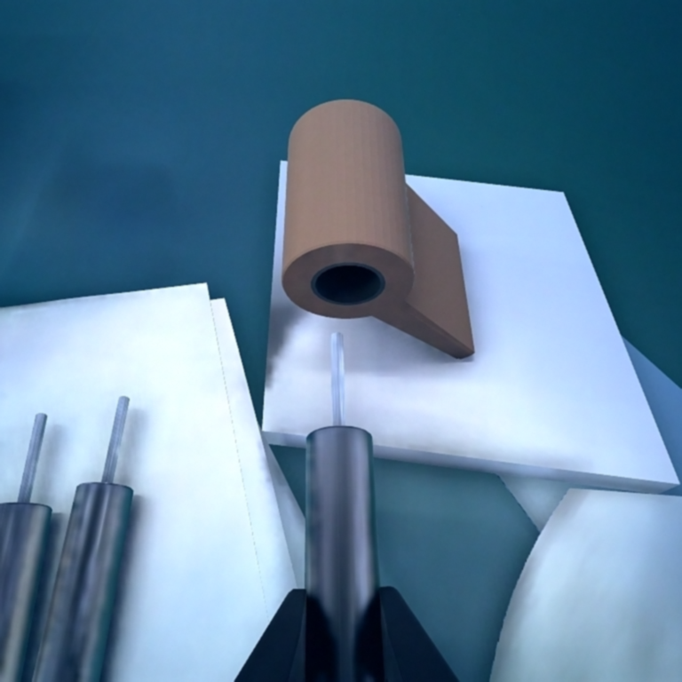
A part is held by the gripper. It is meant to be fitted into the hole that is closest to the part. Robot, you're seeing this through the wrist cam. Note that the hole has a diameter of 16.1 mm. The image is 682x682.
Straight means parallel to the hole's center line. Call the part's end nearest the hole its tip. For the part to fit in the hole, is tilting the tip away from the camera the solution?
No
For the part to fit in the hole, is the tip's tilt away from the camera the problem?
Yes
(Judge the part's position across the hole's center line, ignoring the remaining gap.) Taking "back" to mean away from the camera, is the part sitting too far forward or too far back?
too far back
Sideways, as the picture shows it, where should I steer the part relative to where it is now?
Further right
